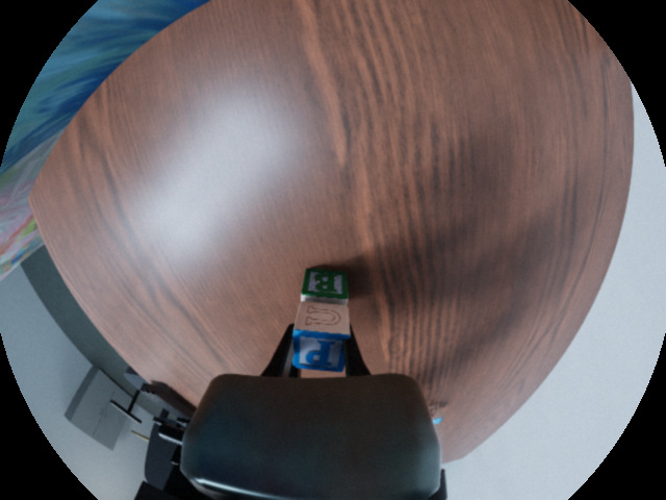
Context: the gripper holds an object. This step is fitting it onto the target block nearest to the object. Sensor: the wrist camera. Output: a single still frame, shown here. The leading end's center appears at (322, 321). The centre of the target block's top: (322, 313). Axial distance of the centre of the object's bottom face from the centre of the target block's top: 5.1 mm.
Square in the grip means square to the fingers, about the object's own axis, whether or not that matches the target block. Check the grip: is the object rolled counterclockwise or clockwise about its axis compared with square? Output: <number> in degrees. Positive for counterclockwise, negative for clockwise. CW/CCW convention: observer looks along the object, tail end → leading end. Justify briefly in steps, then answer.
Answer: Across its leading end, its midline runs from (299, 319) to (345, 323)
Square in the fingers, that would run from (299, 322) to (345, 320)
So it's rolled about 11° clockwise
=> -11
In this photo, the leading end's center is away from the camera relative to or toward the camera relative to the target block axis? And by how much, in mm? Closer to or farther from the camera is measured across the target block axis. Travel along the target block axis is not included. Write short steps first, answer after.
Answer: Leading end at (322, 321), target block at (322, 313)
Gap along the axis ≈ 5.1 mm
Pushed straight on, it lands at (322, 316)
Its miss has a component of 3.2 px away from the camera
Scale that way ≈ 1.03 px/mm
Offset = 3.2 / 1.03 = 3.1 mm
=> Away, 3.1 mm
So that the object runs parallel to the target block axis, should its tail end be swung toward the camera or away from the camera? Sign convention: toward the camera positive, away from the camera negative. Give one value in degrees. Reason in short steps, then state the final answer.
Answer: If it were straight, the object would be seen about 47° from end-on
It's seen about 37° from end-on
Its tail end leans 47 - 37 = 10° toward the camera, so its leading end points away from the camera
=> -10
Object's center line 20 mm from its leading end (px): (320, 341)
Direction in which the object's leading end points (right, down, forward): [0.01, -0.33, 0.94]
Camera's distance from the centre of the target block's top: 16.0 cm
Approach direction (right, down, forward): [0.02, -0.49, 0.87]
